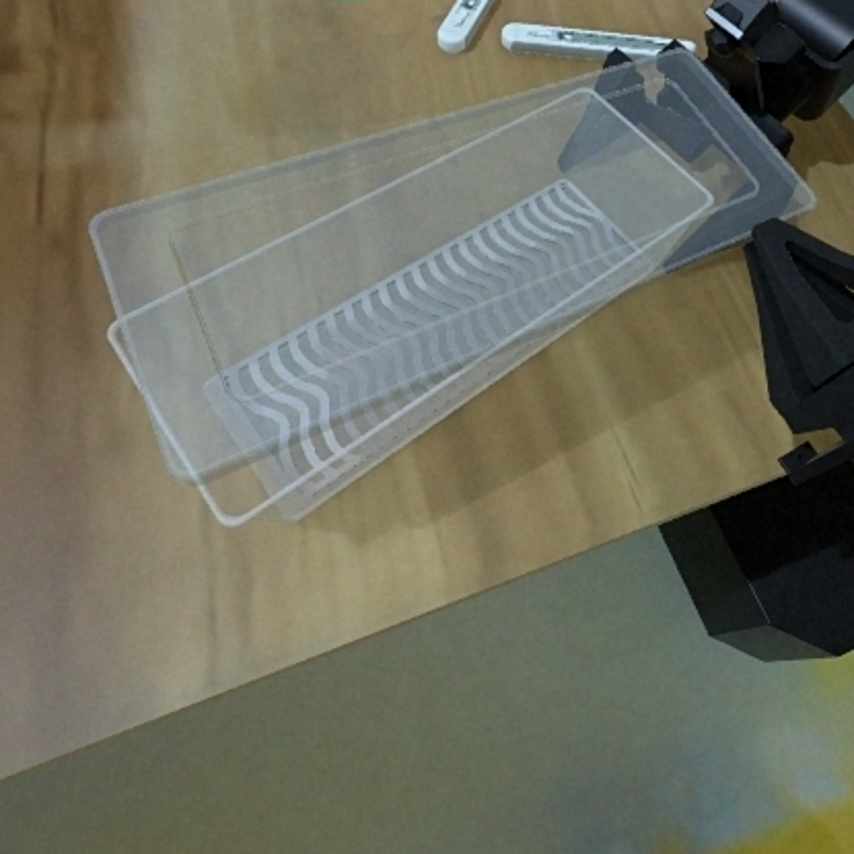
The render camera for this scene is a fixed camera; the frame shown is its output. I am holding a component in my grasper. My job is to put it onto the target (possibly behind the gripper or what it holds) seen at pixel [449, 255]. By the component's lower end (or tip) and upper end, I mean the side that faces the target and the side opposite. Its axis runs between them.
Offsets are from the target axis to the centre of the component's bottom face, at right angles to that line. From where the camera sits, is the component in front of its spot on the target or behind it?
in front
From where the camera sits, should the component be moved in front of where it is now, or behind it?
behind
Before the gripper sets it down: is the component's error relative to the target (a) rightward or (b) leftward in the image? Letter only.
a
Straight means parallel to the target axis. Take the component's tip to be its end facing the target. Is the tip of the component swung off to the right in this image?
No.
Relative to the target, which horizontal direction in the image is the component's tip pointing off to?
Left
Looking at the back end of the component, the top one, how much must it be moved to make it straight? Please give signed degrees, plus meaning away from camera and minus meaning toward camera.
+2.1°
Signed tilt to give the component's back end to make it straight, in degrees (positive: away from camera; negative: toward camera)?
+2.1°
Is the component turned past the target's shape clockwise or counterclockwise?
clockwise
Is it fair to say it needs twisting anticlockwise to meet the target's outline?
Yes
